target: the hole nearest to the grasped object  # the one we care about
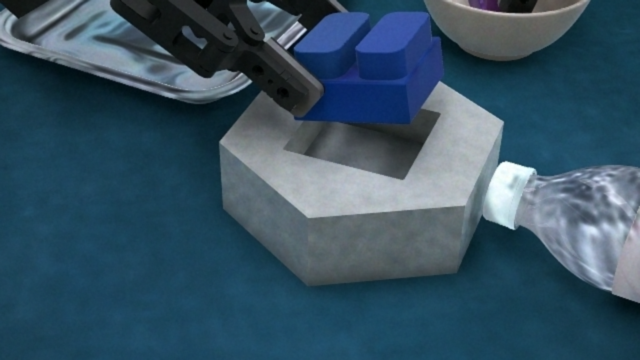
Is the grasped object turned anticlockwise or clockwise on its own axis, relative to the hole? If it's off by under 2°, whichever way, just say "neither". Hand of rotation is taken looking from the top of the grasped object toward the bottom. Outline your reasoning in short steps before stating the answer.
Across its bottom, its midline runs from (315, 96) to (428, 99)
Matched to the hole, that would run from (316, 95) to (428, 100)
So it's rolled about 1° anticlockwise
Final answer: neither

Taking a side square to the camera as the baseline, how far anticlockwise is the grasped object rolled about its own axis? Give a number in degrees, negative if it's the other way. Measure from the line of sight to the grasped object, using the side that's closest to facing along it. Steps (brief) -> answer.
Across its bottom, its midline runs from (315, 96) to (428, 99)
Square to the camera, that would run from (311, 105) to (430, 90)
So it's rolled about 22° clockwise
Final answer: -22

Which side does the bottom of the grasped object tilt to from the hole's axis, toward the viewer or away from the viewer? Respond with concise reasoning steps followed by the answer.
If it were straight, the grasped object would be seen about 56° from end-on
It's seen about 66° from end-on
Its top leans 66 - 56 = 10° away from the viewer, so its bottom points toward the viewer
Final answer: toward

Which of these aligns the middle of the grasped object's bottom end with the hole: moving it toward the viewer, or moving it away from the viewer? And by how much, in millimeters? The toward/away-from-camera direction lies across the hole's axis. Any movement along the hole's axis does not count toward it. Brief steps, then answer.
Bottom at (370, 98), hole at (363, 130)
Gap along the axis ≈ 16.9 mm
Pushed straight in, it lands at (369, 124)
Its miss has a component of 6.4 px away from the viewer
Scale that way ≈ 1.1 px/mm
Offset = 6.4 / 1.1 = 5.8 mm
Final answer: toward, 5.8 mm

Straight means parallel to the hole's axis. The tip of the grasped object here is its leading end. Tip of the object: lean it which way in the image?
Left

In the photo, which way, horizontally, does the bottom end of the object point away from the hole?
Right
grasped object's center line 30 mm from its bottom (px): (363, 43)
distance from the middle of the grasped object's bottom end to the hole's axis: 6.4 mm
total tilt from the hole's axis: 13°
